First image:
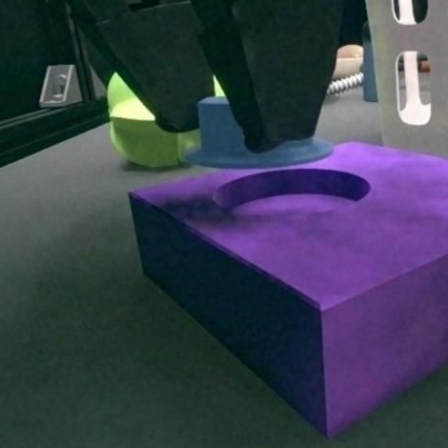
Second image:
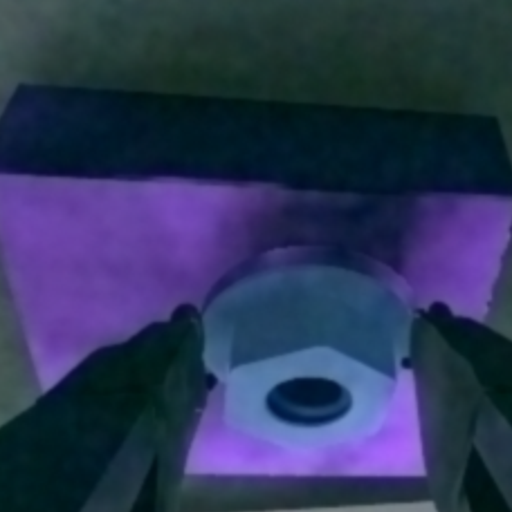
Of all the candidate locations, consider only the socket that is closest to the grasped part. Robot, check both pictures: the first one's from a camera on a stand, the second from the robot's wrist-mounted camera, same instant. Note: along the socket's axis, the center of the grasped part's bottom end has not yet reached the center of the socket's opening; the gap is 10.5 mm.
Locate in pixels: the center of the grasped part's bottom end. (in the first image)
(259, 154)
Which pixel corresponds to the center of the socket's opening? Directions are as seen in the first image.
(291, 188)
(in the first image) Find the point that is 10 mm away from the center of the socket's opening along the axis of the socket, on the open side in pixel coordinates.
(289, 148)
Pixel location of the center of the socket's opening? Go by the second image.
(312, 327)
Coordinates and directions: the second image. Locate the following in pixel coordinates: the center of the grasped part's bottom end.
(309, 338)
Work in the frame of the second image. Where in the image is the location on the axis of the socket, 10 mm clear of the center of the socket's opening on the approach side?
(312, 371)
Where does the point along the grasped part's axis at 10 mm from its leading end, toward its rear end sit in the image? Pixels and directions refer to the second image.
(308, 389)
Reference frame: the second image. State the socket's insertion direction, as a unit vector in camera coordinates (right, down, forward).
[-0.06, -0.70, 0.72]
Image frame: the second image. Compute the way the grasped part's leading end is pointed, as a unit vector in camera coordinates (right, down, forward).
[-0.06, -0.72, 0.69]
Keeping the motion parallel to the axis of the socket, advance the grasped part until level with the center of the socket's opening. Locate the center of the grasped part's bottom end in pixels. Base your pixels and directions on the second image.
(309, 291)
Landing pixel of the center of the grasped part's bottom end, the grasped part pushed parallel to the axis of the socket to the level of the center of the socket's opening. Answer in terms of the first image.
(263, 197)
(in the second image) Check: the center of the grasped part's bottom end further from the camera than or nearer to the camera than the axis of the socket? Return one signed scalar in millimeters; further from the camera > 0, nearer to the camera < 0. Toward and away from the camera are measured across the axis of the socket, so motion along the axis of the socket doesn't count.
-9
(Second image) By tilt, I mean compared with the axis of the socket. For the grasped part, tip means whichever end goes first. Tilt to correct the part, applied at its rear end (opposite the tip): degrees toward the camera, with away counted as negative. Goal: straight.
2°
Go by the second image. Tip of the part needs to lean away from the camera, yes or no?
Yes
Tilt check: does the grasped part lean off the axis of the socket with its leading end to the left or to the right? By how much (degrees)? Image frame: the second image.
0 degrees
